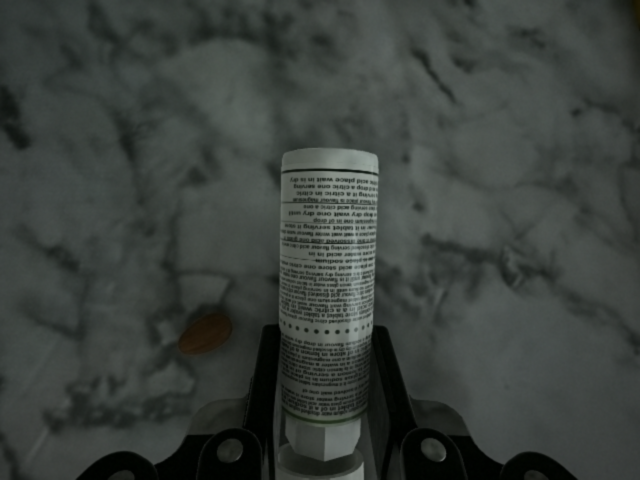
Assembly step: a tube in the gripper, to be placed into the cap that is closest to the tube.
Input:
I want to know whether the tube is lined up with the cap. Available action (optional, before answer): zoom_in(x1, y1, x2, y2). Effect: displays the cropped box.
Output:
zoom_in(100, 110, 470, 480)
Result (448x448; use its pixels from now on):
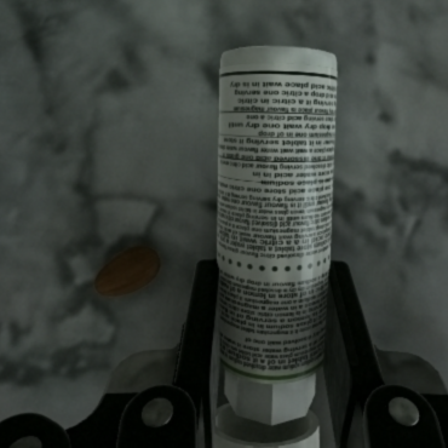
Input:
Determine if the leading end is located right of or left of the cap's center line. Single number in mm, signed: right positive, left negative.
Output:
1.5
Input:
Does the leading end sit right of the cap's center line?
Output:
yes
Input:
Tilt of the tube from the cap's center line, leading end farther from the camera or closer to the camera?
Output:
farther
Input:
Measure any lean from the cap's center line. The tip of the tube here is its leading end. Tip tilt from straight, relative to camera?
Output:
14° away from the camera.
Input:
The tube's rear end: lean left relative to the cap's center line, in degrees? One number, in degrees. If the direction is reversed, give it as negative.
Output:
-1
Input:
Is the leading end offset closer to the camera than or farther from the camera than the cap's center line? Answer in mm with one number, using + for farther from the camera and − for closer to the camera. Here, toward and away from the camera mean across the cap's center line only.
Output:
0.3
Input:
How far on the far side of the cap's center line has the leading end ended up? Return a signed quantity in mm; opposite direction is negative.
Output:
0.3
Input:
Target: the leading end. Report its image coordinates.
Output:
[269, 394]
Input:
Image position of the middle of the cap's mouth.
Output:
[263, 419]
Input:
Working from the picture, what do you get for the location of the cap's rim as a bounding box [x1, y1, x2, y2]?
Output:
[215, 400, 311, 443]
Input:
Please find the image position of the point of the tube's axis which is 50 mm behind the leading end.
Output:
[274, 207]
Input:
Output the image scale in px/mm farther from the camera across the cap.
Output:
1.7
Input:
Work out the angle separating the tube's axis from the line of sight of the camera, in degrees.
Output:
56°
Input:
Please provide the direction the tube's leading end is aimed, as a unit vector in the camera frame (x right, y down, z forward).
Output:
[-0.02, 1.00, 0.09]
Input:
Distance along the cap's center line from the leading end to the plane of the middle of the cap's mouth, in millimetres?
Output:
6.0 mm
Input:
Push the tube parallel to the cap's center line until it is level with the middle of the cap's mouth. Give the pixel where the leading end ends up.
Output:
[269, 418]
